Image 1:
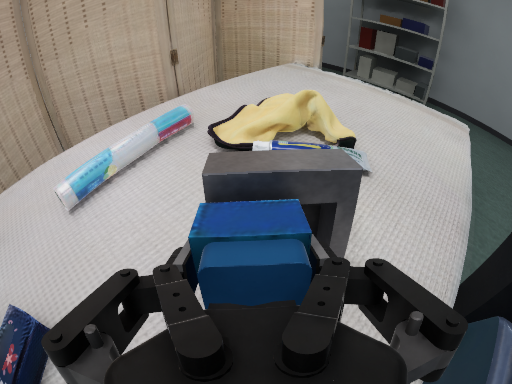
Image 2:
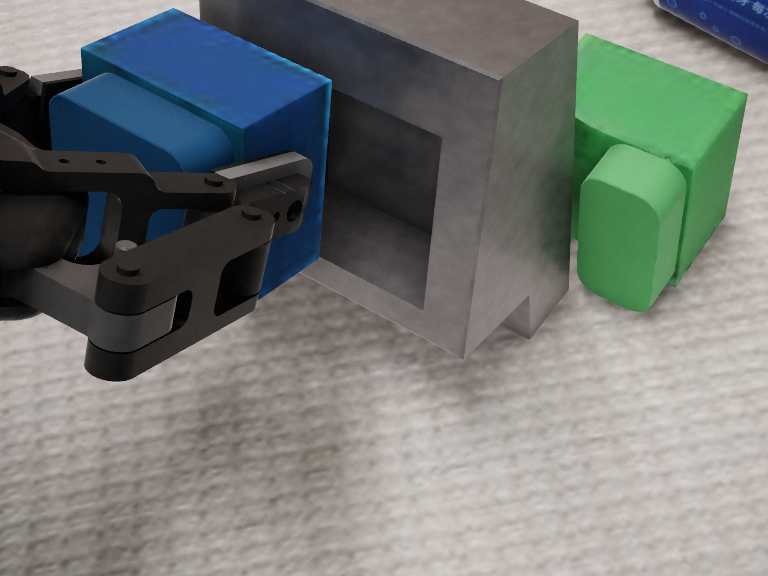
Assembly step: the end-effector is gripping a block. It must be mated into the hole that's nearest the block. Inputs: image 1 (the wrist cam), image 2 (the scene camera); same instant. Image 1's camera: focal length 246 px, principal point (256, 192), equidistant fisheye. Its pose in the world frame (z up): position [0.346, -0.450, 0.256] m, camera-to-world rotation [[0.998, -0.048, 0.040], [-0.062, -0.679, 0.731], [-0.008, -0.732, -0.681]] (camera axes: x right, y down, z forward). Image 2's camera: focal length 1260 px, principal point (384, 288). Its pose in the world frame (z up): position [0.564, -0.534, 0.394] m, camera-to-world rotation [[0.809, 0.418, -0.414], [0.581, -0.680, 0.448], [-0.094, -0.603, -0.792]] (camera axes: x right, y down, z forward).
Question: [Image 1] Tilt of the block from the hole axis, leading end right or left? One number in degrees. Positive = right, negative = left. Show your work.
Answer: Leading end at (250, 242)
50 mm back along its center line: (252, 297)
If it were straight, that would be at (254, 300)
The difference has a component of 1.1 px left
At about 1.87 px/mm, that's 1.1 / 1.87 = 0.6 mm
Its back end leans asin(0.6 / 50) = 1° that way, so its leading end points right
So: 1

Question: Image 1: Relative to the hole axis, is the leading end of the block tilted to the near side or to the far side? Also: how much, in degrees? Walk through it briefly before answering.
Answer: If it were straight, the block would be seen about 40° from end-on
It's seen about 37° from end-on
Its back end leans 40 - 37 = 3° to the near side, so its leading end points to the far side
So: far side, 3°

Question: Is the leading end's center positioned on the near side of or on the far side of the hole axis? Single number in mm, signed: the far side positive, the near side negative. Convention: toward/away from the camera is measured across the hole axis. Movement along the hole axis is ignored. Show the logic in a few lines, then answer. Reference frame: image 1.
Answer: Image 1: leading end at (250, 242), hole at (290, 241)
Image 2: leading end at (247, 134), hole at (346, 187)
Let g be the gap along the axis, d the offset away from image 1's camera, and s the offset to the right in image 1
s ≈ -28.6 mm
In image 1 it looks -7.1 mm out along the axis: 0.66 g + 0.75 d + 0.09 s = -7.1
In image 2 it looks -31.3 mm across the axis (down is positive): 0.73 d + 0.68 s = -31.3
Solving: g = 11.6 mm, d = -16.2 mm
So: -16.2

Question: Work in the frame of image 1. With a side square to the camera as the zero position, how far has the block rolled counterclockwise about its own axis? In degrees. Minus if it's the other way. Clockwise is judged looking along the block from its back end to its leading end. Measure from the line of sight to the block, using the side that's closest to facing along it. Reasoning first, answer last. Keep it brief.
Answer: Across its leading end, its midline runs from (206, 243) to (295, 239)
Square to the camera, that would run from (206, 242) to (295, 240)
So it's rolled about 1° counterclockwise
So: 1

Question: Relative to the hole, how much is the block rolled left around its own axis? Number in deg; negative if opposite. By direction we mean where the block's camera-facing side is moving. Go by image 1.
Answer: 0

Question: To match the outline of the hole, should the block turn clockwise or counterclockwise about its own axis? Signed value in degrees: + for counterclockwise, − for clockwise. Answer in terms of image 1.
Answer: 0
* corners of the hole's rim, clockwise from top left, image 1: (246, 207), (337, 202), (324, 267), (250, 274)
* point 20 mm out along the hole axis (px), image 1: (295, 259)
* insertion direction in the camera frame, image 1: [-0.06, -0.47, 0.88]
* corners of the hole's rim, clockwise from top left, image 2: (266, 58), (442, 137), (423, 310), (266, 229)
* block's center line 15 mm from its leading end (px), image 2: (214, 153)
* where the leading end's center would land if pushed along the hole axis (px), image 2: (270, 119)
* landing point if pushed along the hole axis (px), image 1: (250, 232)
